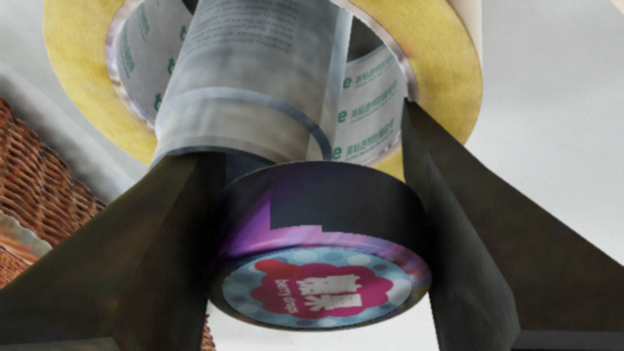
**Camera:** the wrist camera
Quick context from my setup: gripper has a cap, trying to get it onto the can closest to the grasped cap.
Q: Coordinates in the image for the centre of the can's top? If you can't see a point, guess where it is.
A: (231, 196)

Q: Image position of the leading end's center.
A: (315, 223)

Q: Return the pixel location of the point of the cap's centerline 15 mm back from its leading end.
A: (317, 283)

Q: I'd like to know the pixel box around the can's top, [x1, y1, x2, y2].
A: [147, 145, 315, 237]

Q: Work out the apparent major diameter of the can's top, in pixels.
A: 170 px

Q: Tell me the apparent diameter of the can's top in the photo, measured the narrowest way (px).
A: 84 px

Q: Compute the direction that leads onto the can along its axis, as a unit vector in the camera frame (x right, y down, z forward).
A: [0.14, -0.83, 0.54]

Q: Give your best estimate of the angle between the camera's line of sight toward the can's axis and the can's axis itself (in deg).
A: 60°

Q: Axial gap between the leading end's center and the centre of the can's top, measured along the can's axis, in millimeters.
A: 4.6 mm

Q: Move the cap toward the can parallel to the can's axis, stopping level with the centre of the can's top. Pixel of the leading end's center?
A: (318, 206)

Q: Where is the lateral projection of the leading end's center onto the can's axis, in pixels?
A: (227, 213)

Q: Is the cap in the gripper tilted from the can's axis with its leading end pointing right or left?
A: Left

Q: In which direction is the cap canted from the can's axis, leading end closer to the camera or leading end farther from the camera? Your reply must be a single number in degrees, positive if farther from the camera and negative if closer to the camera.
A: 3

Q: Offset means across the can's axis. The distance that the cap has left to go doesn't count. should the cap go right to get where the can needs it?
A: no

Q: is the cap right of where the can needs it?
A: yes
